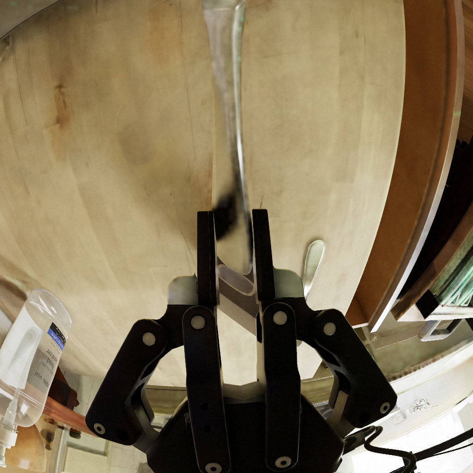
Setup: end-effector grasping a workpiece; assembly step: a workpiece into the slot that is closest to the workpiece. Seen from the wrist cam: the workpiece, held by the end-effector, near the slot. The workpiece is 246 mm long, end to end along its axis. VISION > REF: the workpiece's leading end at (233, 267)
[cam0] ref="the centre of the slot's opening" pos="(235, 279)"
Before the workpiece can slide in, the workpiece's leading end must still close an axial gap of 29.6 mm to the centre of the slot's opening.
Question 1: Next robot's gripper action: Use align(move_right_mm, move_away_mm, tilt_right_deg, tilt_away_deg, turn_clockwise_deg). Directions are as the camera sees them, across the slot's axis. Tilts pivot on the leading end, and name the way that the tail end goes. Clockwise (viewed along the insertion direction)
align(0.2, 5.8, -1, 0, 0)
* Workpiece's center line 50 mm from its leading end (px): (229, 205)
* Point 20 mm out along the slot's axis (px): (233, 265)
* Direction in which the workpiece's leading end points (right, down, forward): [0.02, 0.57, 0.82]
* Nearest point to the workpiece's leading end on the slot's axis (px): (233, 258)
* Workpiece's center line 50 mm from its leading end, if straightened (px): (227, 205)
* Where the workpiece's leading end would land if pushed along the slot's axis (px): (235, 287)
